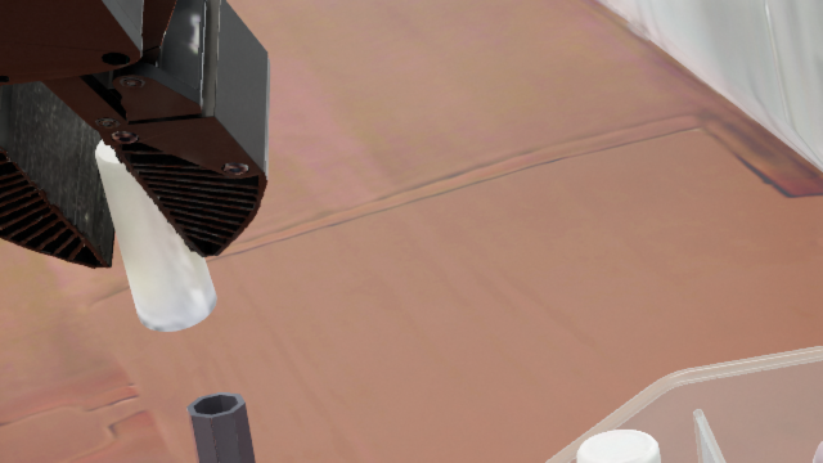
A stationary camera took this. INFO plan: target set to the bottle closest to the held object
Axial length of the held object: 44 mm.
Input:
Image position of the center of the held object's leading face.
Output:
x=177, y=306
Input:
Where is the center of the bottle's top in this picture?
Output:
x=215, y=404
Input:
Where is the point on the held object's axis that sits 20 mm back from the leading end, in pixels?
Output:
x=155, y=232
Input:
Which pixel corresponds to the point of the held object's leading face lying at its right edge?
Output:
x=216, y=296
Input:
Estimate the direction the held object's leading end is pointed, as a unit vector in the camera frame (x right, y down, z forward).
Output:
[0.19, 0.79, 0.58]
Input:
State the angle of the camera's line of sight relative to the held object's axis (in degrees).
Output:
54.0
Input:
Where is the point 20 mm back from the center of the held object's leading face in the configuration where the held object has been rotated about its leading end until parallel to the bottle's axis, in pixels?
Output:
x=162, y=220
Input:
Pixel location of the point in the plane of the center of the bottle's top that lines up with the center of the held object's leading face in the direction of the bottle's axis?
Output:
x=196, y=410
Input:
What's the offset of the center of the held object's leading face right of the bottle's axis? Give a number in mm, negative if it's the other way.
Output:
-4
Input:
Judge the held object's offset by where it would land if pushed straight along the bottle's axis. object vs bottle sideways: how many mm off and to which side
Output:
4 mm, left
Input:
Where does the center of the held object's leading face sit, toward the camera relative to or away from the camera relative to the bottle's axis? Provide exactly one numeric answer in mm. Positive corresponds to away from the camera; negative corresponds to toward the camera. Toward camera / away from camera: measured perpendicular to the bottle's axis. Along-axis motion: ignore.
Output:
-1
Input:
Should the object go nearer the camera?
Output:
No
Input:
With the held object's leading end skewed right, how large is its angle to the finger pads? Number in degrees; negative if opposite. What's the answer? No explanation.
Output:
-0.4
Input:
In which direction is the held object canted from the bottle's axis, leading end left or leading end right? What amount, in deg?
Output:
5.1° right
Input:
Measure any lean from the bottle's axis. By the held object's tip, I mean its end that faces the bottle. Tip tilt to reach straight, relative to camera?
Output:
14.1° toward the camera.
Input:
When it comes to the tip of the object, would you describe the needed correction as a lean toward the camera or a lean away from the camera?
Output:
Toward
